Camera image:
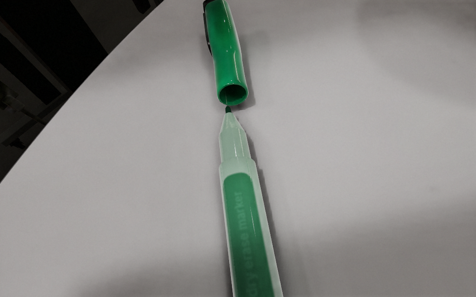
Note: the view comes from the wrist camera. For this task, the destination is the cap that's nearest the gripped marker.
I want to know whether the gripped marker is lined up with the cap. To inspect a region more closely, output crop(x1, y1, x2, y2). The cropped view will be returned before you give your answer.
crop(180, 80, 290, 190)
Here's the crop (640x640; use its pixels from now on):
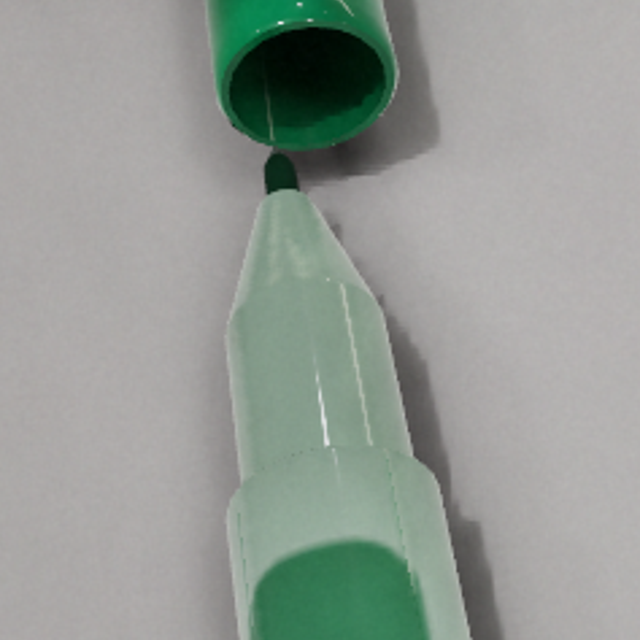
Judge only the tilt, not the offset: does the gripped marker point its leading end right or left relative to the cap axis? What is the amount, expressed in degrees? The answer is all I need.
0 degrees
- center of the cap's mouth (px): [307, 87]
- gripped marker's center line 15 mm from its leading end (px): [307, 347]
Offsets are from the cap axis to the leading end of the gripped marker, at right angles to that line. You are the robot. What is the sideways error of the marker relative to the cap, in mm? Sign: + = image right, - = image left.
-2.3 mm
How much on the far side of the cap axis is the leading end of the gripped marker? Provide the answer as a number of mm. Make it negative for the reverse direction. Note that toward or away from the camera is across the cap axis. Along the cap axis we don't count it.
1.5
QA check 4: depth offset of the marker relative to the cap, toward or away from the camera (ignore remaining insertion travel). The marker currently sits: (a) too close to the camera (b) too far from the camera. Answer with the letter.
b
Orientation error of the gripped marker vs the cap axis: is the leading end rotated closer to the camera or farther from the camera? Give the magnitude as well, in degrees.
1 degree farther
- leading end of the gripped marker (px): [275, 144]
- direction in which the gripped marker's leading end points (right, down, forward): [-0.13, -0.79, 0.60]
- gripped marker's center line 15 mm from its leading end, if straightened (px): [307, 351]
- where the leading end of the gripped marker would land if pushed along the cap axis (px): [270, 113]
